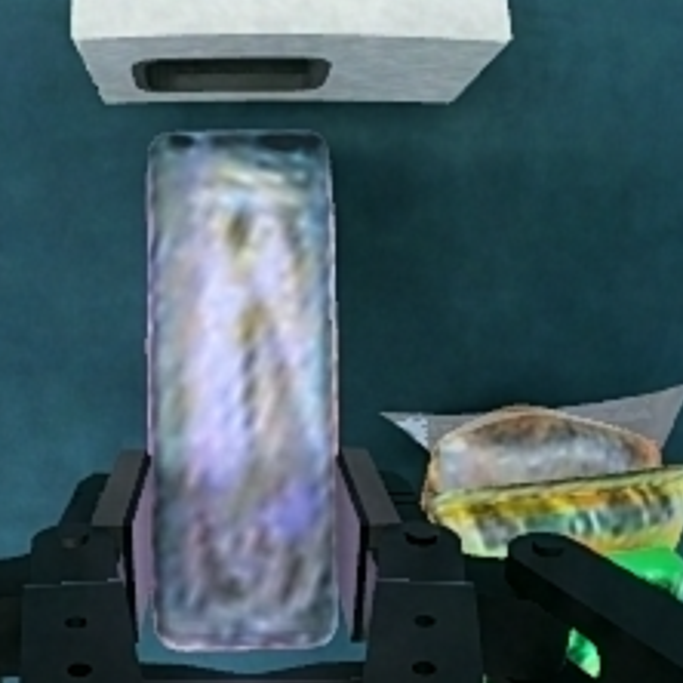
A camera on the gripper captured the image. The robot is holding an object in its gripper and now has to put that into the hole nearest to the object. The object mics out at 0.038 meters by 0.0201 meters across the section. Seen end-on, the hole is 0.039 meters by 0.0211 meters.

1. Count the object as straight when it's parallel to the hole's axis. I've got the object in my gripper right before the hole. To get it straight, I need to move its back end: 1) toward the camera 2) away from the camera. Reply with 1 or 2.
2
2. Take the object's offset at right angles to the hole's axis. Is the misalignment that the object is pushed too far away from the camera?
No
